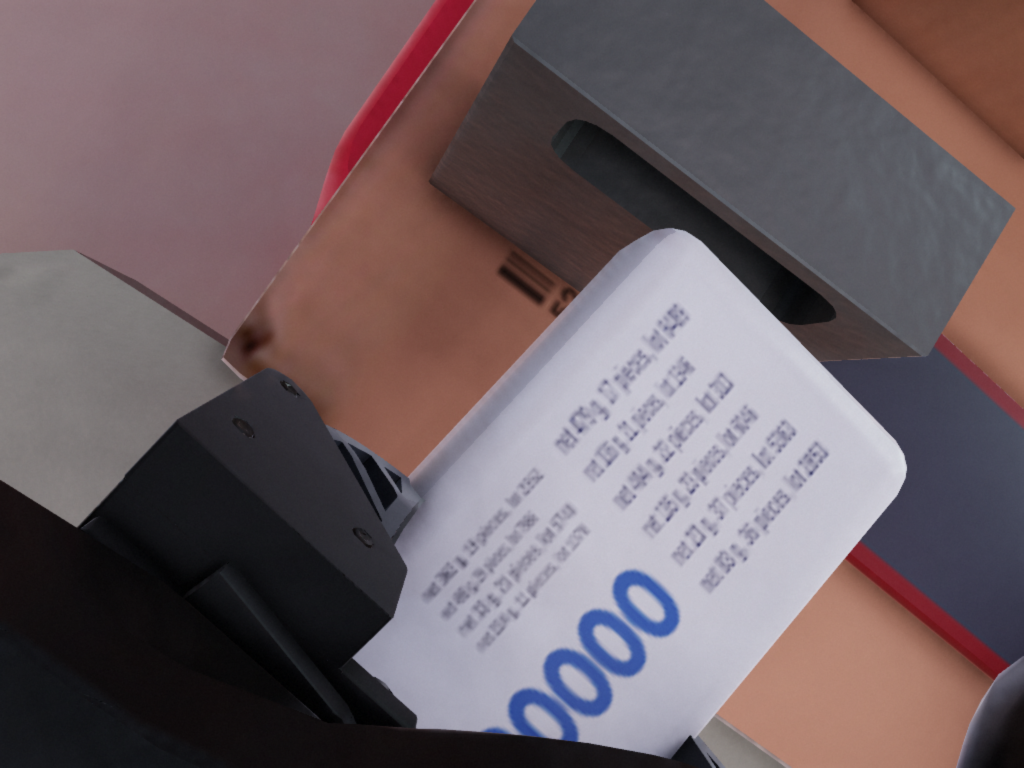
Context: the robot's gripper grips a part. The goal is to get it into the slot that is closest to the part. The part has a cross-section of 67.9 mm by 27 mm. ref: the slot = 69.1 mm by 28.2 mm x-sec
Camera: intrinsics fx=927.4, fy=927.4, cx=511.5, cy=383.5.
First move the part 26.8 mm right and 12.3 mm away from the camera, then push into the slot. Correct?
Not yet. That move goes the wrong way. Swing the part's rear end 9° right and 3° away from the camera, pivoting on its leading end. Move the part 26.8 mm left and 12.3 mm away from the camera. Then slide it straight in.
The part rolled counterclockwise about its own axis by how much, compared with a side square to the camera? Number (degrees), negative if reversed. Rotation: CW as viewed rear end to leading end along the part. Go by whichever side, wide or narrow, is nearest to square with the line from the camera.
-18
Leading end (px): (779, 342)
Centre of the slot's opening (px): (691, 229)
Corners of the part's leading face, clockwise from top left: (651, 238), (688, 219), (917, 453), (857, 448)
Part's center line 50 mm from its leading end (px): (606, 538)
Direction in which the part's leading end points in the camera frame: [0.67, -0.72, 0.14]
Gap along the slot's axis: 15.1 mm
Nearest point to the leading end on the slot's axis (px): (653, 288)
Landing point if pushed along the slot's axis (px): (819, 278)
